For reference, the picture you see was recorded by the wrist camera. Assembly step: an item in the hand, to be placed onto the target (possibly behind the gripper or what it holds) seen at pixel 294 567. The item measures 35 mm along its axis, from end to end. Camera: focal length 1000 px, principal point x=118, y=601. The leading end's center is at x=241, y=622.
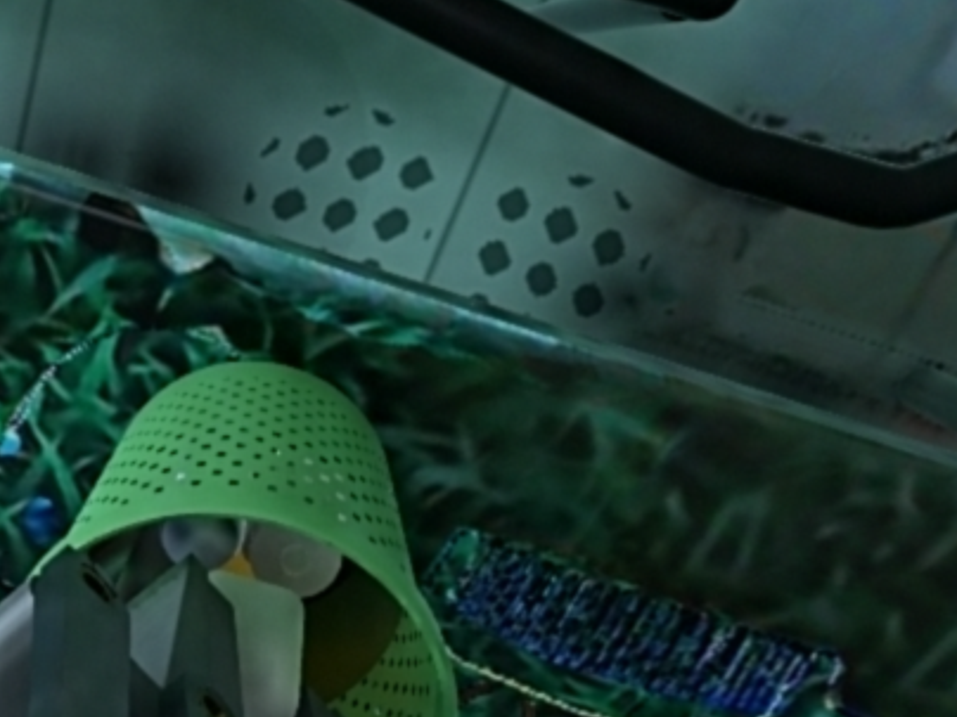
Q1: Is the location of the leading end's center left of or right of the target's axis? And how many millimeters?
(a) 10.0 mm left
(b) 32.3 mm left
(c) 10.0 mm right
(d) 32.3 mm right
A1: a
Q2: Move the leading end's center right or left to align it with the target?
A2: Right
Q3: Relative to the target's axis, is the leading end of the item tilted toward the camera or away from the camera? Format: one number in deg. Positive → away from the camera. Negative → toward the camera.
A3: -0.9
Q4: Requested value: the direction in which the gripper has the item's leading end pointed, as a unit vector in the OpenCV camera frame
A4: [0.19, -0.47, 0.86]
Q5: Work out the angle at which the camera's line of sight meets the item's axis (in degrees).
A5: 29.8°
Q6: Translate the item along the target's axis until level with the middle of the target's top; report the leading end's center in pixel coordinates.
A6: x=249, y=560
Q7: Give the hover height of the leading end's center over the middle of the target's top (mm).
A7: 28.4 mm
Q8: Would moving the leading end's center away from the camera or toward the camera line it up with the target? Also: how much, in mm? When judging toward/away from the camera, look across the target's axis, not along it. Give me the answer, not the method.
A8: Away, 0.7 mm
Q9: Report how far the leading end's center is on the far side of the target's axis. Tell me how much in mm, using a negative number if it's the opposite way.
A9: -0.7
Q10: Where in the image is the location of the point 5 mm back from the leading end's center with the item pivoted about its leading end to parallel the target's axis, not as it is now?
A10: x=240, y=634
